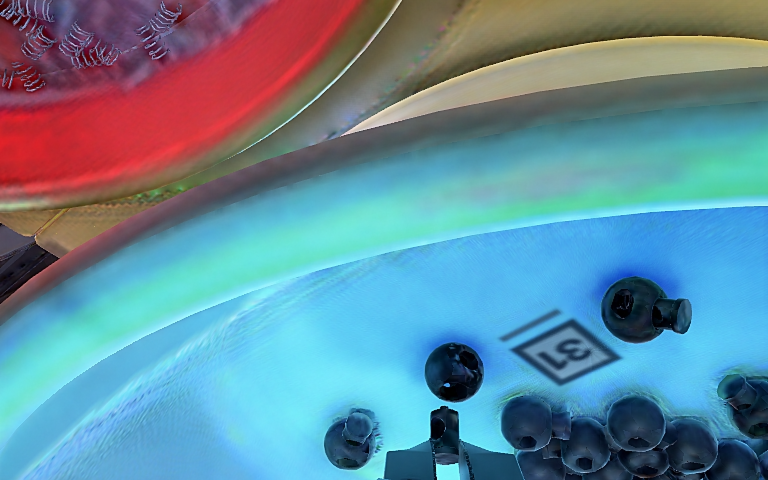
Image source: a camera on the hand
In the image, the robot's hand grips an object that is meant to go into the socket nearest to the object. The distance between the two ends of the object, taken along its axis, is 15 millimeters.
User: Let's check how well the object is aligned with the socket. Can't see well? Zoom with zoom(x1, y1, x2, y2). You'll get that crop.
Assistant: zoom(380, 340, 510, 470)
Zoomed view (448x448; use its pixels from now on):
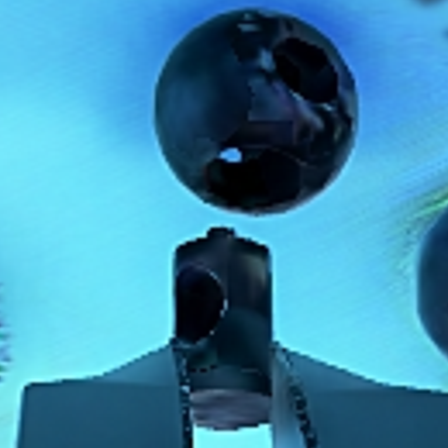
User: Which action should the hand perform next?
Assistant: Swing the object's rear end 9° to the near side, pivoting on its leading end. Move the object 3 mm right and 3 mm to the far side. Then push it straight in.
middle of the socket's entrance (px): x=254, y=178
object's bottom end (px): x=221, y=231
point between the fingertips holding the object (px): x=222, y=362
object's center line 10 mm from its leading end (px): x=223, y=346
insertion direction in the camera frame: [0.07, -0.71, 0.70]
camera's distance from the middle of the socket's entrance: 24.3 cm
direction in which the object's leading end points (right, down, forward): [0.03, -0.81, 0.58]
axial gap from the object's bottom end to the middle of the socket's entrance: 8 mm
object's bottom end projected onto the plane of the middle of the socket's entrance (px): x=222, y=156
